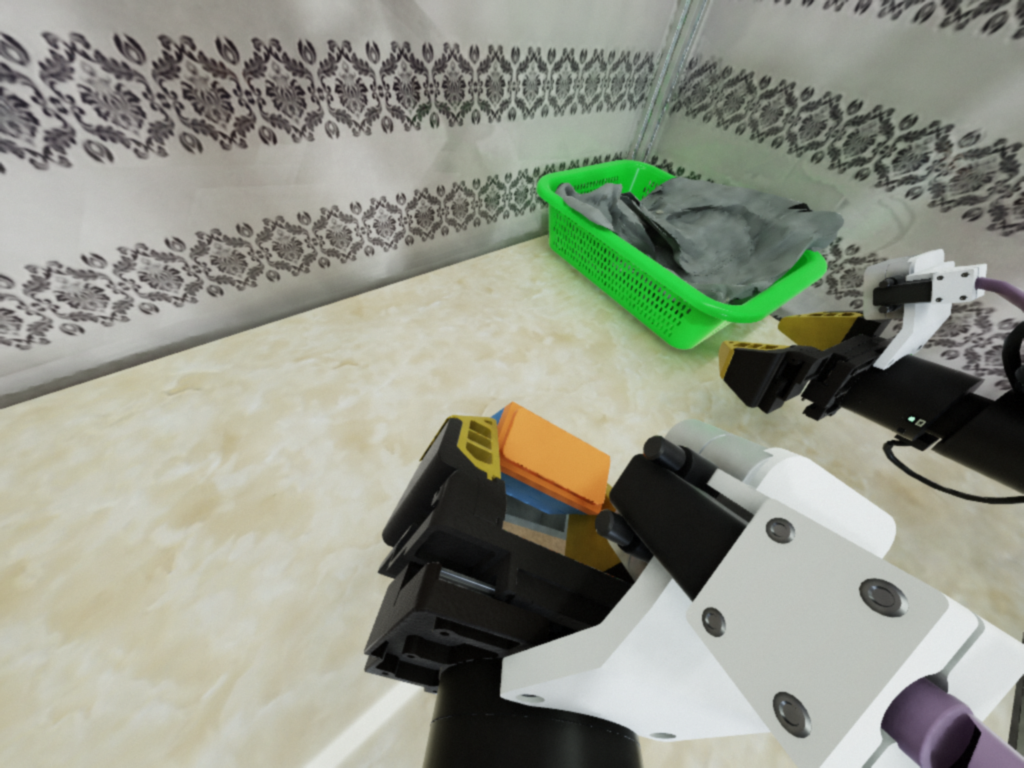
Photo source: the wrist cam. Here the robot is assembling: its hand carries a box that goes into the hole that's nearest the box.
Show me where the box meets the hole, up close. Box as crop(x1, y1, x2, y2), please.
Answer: crop(420, 380, 640, 600)
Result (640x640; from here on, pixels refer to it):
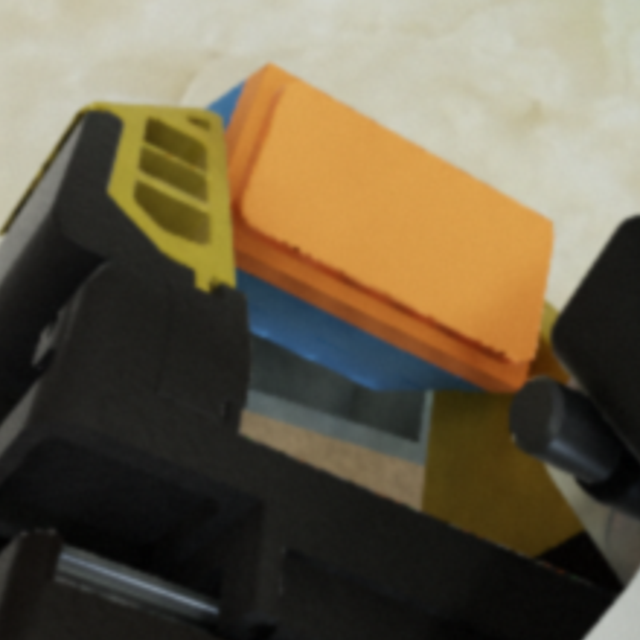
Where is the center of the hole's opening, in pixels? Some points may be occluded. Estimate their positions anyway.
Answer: (303, 312)
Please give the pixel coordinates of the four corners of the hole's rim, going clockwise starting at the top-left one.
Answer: (186, 179), (442, 279), (418, 443), (134, 352)
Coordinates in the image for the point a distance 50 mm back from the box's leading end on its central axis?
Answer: (403, 224)
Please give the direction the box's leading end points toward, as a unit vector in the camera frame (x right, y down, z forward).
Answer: [-0.43, 0.36, 0.83]
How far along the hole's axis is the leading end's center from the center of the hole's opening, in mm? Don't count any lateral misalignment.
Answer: 1 mm
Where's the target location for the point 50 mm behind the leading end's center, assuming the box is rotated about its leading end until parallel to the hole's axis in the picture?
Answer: (405, 227)
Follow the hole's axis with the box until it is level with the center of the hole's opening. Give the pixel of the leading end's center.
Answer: (271, 259)
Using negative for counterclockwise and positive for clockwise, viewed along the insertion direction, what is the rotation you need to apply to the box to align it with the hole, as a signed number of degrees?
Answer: -5.9°
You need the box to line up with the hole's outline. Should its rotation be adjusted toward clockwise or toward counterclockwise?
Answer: It should be adjusted toward counterclockwise.
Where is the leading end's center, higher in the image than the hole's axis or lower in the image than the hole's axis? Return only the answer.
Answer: Higher
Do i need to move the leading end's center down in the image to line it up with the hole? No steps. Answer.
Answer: Yes
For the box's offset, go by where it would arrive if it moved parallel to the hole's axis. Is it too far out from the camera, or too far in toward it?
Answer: Too far in toward the camera, 5 mm.
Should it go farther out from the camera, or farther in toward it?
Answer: Farther out from the camera, 5 mm.
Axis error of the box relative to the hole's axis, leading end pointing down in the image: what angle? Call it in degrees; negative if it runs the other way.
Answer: 0.6
